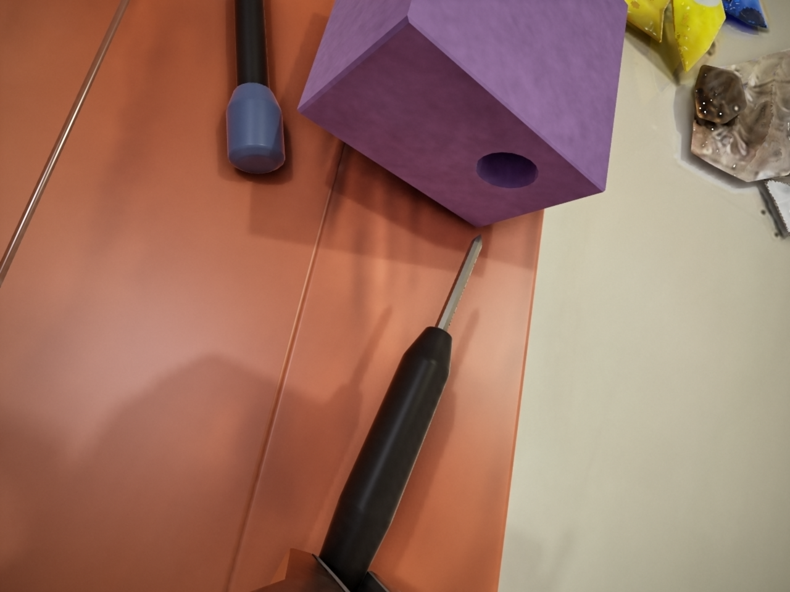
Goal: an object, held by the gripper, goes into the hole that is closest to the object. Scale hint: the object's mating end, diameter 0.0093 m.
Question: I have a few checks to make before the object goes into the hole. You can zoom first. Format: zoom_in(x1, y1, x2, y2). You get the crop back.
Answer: zoom_in(310, 60, 690, 440)
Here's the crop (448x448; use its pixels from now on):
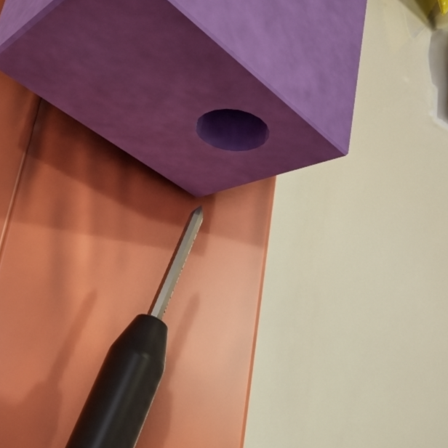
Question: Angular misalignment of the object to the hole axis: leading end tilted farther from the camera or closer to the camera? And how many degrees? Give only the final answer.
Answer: 4° farther
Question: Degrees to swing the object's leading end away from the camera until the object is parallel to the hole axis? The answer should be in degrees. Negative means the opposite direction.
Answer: -4
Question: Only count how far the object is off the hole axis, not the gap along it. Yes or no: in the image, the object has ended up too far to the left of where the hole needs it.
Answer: Yes
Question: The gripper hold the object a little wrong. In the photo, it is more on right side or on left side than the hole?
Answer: Left side
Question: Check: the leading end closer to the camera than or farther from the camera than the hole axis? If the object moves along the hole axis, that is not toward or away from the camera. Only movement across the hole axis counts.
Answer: Closer
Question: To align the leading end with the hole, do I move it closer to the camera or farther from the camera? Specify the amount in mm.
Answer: 1.4 mm farther
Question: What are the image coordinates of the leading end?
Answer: (201, 204)
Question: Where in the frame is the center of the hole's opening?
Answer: (231, 131)
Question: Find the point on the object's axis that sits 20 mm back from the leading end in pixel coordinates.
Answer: (158, 307)
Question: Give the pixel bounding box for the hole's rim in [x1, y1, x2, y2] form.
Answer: [195, 109, 269, 151]
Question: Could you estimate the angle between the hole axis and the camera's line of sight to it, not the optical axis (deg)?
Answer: 57
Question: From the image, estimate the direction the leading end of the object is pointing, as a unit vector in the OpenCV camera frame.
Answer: [0.40, -0.86, 0.32]
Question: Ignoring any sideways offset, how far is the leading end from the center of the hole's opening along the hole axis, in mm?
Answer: 16.0 mm
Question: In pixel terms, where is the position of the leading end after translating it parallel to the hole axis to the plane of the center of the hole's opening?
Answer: (217, 124)
